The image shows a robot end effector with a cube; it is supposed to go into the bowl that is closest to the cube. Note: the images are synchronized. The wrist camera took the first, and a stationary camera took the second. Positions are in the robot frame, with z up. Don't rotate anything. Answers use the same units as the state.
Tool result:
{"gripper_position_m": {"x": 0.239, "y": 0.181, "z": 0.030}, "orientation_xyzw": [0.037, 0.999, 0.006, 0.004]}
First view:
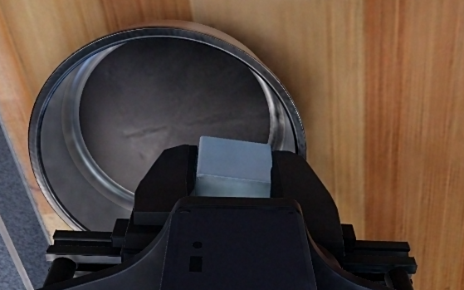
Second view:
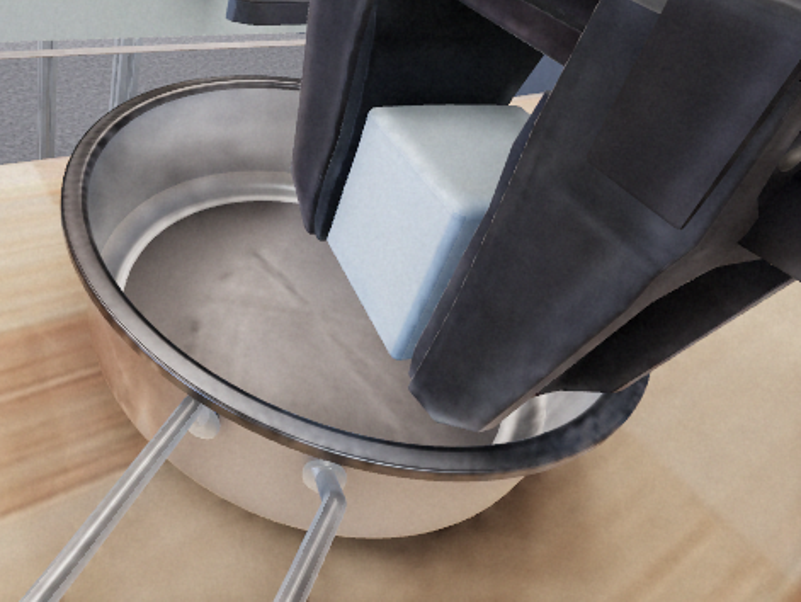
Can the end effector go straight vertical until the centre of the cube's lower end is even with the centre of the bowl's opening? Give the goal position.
{"x": 0.239, "y": 0.181, "z": 0.028}
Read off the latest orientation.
[0.037, 0.999, 0.006, 0.004]
